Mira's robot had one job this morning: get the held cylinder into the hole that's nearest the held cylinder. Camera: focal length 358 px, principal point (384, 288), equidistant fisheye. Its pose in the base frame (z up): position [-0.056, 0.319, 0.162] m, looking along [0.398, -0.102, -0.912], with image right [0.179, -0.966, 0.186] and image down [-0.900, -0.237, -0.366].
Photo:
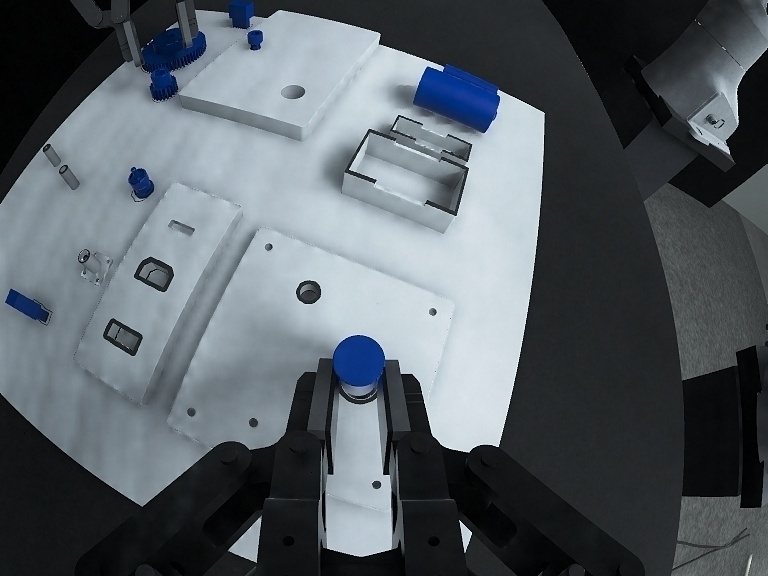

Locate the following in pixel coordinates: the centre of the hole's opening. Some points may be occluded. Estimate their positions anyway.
(360, 381)
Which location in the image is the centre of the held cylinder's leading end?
(358, 377)
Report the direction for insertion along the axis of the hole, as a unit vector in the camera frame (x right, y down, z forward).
[-0.19, 0.37, 0.91]
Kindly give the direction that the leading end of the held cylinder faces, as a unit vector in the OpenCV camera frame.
[-0.07, 0.35, 0.93]
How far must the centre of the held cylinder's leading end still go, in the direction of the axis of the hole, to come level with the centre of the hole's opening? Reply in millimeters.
Hard to tell when looking along the axis: probably 0 to 14 mm. A side view would help.
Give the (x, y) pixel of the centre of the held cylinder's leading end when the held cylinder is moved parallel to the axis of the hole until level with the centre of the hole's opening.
(356, 380)
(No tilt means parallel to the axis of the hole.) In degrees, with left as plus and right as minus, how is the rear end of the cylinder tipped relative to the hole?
+7°
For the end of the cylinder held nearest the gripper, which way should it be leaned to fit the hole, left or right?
right
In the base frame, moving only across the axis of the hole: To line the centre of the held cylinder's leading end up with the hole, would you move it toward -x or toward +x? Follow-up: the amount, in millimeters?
-x, 0.1 mm
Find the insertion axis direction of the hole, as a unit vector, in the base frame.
[0.00, 0.00, -1.00]
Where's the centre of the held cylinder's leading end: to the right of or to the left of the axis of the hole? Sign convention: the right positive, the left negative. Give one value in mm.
-1.9
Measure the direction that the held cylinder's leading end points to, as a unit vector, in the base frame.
[0.04, -0.11, -0.99]
